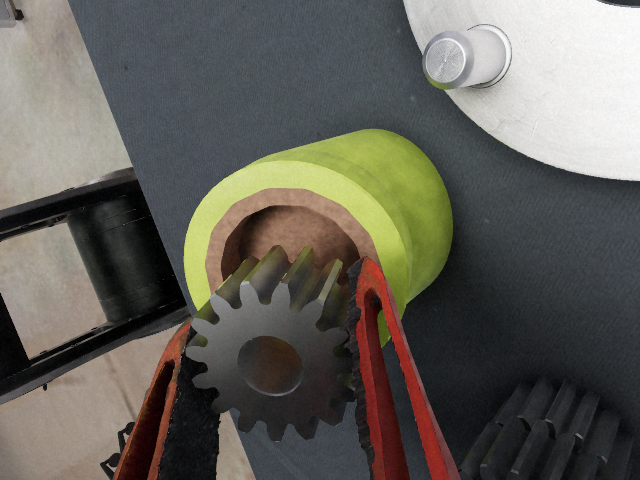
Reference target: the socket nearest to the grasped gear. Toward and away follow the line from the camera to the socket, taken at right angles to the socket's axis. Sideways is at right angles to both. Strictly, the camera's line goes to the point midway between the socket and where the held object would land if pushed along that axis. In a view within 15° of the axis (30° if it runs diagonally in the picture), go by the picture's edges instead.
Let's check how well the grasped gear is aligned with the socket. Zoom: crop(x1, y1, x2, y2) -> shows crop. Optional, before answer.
crop(120, 120, 480, 480)
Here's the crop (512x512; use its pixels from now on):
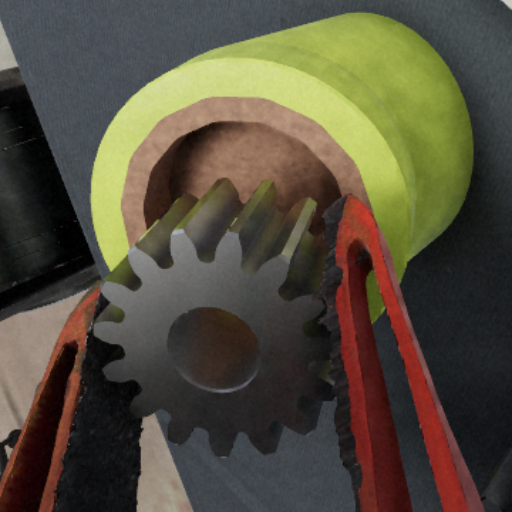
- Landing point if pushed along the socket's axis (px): x=264, y=256
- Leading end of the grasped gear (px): x=251, y=279
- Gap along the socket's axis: 11 mm
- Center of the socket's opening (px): x=243, y=223
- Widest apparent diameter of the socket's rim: 212 px
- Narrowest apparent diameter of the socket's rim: 189 px
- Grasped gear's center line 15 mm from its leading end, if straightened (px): x=230, y=318
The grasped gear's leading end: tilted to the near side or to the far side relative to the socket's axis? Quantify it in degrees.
0°
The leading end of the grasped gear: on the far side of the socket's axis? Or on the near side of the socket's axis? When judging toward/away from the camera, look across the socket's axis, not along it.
Far side
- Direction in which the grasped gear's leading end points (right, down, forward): [0.20, -0.32, 0.93]
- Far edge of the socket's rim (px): x=197, y=300
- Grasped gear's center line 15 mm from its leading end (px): x=230, y=318
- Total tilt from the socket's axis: 0°
